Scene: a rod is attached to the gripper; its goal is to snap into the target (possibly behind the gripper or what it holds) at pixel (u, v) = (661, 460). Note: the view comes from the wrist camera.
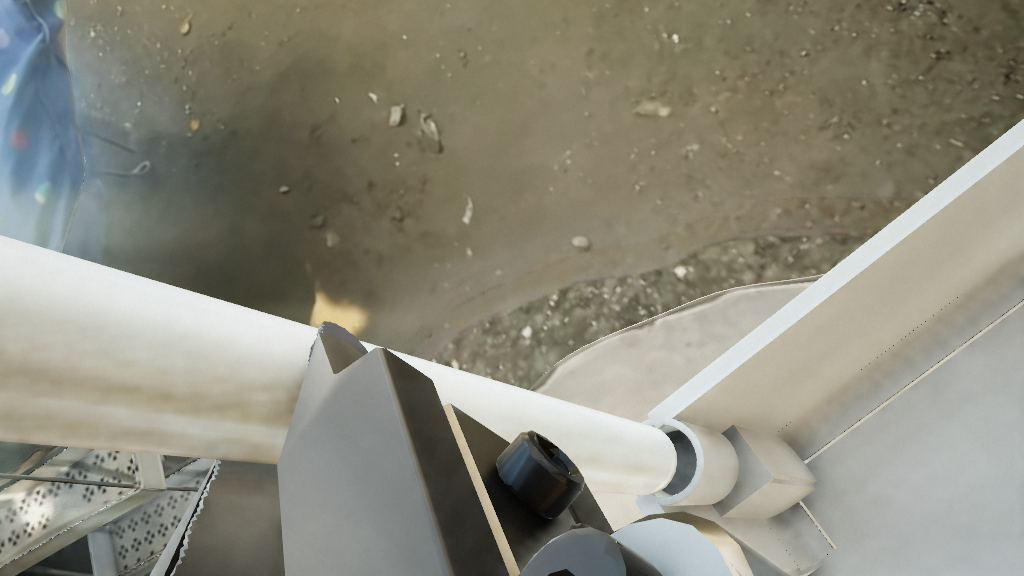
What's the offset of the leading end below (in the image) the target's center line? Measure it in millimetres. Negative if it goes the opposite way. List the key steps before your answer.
Leading end at (643, 460), target at (661, 460)
Gap along the axis ≈ 5.0 mm
Pushed straight in, it lands at (651, 461)
Its miss has a component of 1.9 px toward the bottom of the picture
Scale that way ≈ 4.81 px/mm
Offset = 1.9 / 4.81 = 0.4 mm
Answer: 0.4

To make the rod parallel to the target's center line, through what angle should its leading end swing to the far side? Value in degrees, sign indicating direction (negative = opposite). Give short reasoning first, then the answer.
Leading end at (643, 460)
50 mm back along its center line: (548, 442)
If it were straight, that would be at (545, 447)
The difference has a component of 2.9 px to the near side
At about 5.65 px/mm, that's 2.9 / 5.65 = 0.5 mm
Its tail end leans asin(0.5 / 50) = 1° that way, so its leading end points to the far side
Answer: -1

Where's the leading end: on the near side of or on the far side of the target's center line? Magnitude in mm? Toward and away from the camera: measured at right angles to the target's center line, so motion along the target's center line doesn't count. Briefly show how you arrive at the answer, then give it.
Leading end at (643, 460), target at (661, 460)
Gap along the axis ≈ 5.0 mm
Pushed straight in, it lands at (651, 461)
Its miss has a component of 9.7 px to the far side
Scale that way ≈ 4.58 px/mm
Offset = 9.7 / 4.58 = 2.1 mm
Answer: 2.1 mm to the far side

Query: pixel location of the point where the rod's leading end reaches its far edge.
(611, 456)

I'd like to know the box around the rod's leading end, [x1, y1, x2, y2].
[611, 425, 677, 495]

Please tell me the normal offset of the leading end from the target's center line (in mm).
2.1
